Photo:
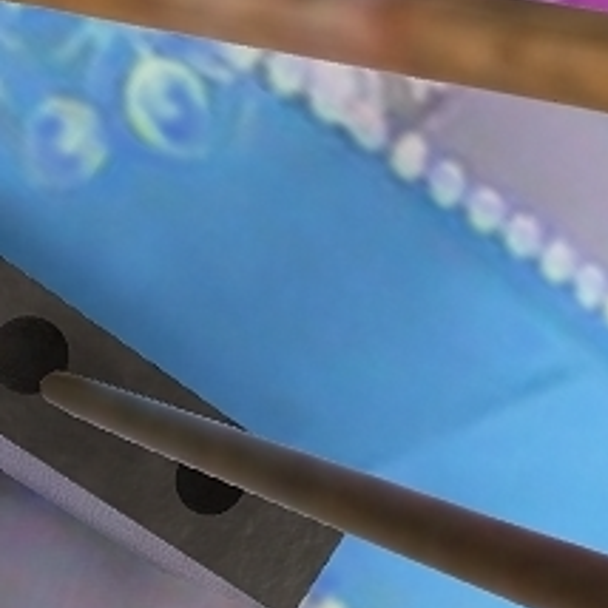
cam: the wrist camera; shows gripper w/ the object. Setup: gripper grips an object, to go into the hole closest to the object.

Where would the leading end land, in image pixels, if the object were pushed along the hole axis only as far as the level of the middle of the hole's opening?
[22, 378]
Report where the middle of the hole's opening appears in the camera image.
[29, 355]
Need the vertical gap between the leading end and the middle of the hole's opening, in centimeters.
1.13 cm
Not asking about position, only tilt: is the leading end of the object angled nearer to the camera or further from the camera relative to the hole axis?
Further
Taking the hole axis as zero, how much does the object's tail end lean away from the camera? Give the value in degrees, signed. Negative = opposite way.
-2
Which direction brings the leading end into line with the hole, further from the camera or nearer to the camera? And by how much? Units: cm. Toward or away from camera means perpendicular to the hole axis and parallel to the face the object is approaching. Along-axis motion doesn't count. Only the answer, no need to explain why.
Further, 0.01 cm
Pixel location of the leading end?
[52, 385]
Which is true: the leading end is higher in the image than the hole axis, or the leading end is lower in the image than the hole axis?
Lower
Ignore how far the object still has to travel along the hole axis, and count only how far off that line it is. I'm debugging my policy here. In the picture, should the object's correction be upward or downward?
Upward
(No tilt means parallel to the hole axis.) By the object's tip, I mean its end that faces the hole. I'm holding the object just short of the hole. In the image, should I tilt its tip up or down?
Down
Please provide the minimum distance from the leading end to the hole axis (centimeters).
0.32 cm
